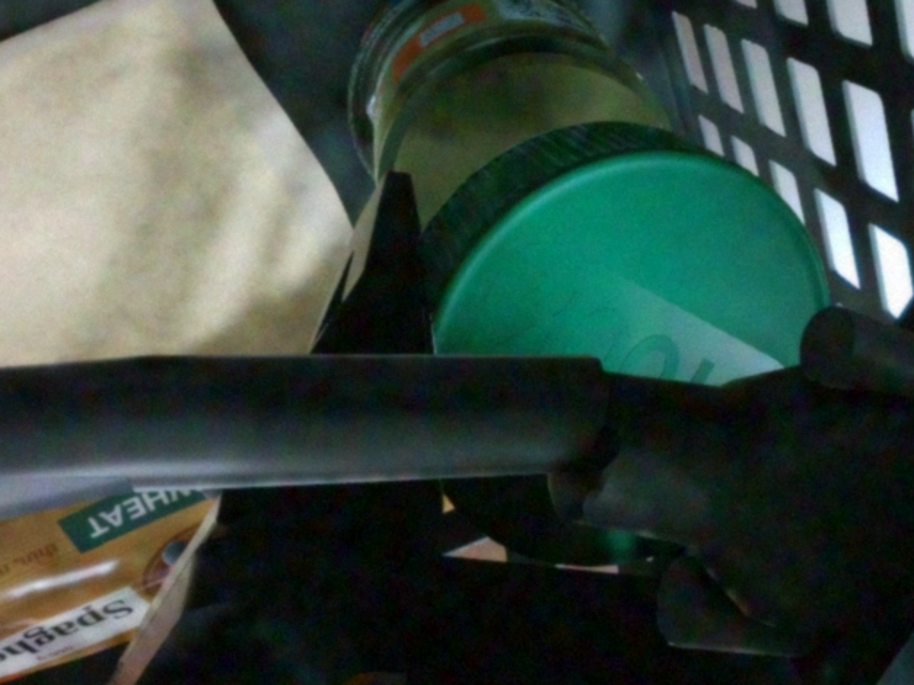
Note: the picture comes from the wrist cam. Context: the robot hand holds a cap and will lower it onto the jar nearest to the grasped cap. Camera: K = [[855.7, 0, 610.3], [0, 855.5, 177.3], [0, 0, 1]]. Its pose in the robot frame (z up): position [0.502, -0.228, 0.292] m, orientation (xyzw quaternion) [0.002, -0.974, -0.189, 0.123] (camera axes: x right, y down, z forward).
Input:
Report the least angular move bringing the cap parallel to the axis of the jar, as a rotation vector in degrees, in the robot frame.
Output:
[-9, 6, 0]
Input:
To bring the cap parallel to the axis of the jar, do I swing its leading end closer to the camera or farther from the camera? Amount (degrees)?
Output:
6° closer
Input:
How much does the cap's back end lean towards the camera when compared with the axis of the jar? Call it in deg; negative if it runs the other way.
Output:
6
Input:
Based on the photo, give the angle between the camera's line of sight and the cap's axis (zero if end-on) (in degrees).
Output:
29
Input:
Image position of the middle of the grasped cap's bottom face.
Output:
(597, 319)
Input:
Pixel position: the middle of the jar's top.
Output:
(542, 206)
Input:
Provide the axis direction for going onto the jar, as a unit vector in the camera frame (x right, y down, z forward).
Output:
[-0.24, -0.37, 0.90]
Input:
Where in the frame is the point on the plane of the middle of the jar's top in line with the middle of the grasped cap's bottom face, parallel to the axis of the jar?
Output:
(556, 223)
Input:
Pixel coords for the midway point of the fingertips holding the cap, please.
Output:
(563, 262)
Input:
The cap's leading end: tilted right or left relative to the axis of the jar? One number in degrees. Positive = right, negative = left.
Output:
-9
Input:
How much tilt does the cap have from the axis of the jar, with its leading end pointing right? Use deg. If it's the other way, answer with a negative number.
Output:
-9
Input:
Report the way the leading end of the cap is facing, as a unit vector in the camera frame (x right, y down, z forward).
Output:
[-0.35, -0.21, 0.91]
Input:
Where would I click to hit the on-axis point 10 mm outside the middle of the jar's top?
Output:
(551, 226)
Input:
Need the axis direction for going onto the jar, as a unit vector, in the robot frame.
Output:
[0.00, 0.00, -1.00]
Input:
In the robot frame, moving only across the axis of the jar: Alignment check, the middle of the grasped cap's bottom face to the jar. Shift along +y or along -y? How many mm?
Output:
4.1 mm -y
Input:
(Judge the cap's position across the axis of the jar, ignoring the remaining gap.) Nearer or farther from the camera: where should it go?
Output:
nearer
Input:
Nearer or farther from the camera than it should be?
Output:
farther
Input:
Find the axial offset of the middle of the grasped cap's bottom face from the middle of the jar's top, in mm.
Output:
38.5
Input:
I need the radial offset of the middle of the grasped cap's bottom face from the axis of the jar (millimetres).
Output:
5.0
